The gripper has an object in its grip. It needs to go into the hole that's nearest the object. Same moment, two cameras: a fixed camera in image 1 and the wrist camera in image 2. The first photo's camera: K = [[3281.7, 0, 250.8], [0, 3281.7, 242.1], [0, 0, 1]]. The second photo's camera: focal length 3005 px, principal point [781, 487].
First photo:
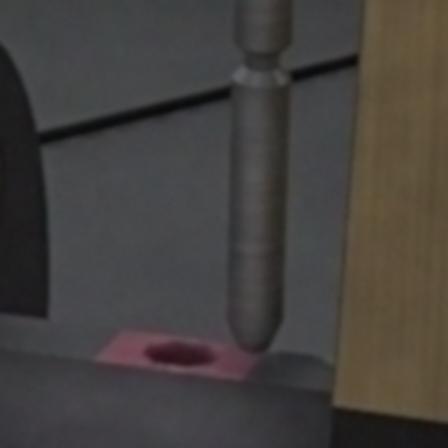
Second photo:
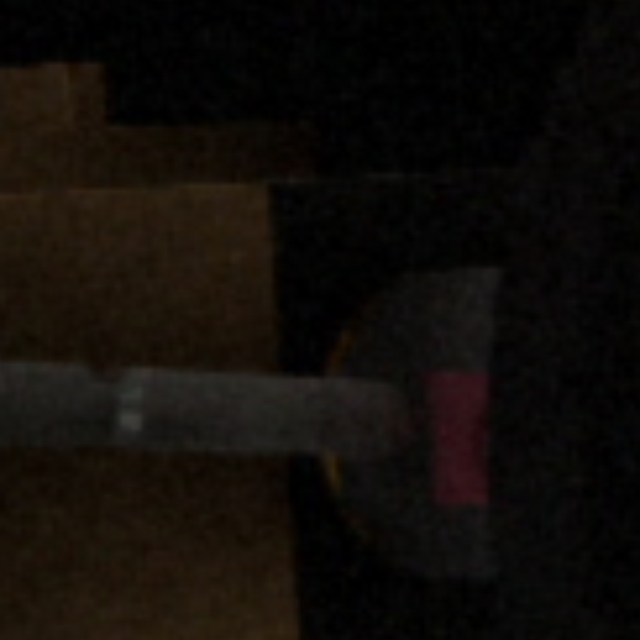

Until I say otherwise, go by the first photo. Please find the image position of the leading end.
[253, 348]

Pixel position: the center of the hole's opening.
[181, 354]

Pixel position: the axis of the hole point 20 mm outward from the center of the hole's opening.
[192, 173]

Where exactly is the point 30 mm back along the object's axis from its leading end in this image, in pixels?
[261, 81]

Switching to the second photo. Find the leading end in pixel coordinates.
[408, 419]

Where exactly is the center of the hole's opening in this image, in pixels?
[502, 439]

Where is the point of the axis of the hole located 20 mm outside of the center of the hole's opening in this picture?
[321, 467]

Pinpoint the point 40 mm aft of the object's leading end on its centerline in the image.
[12, 403]

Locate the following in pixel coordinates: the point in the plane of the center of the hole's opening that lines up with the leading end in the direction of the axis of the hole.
[429, 416]

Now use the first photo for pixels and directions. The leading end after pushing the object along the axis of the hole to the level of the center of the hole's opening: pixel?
[252, 370]

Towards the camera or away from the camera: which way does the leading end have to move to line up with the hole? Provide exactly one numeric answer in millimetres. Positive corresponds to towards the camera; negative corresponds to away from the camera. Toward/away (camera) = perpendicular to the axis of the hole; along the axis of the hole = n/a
-3.6

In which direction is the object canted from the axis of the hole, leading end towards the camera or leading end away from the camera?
Away

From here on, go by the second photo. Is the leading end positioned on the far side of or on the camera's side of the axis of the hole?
Far side

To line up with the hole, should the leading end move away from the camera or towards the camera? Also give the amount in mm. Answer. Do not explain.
Towards, 7.9 mm
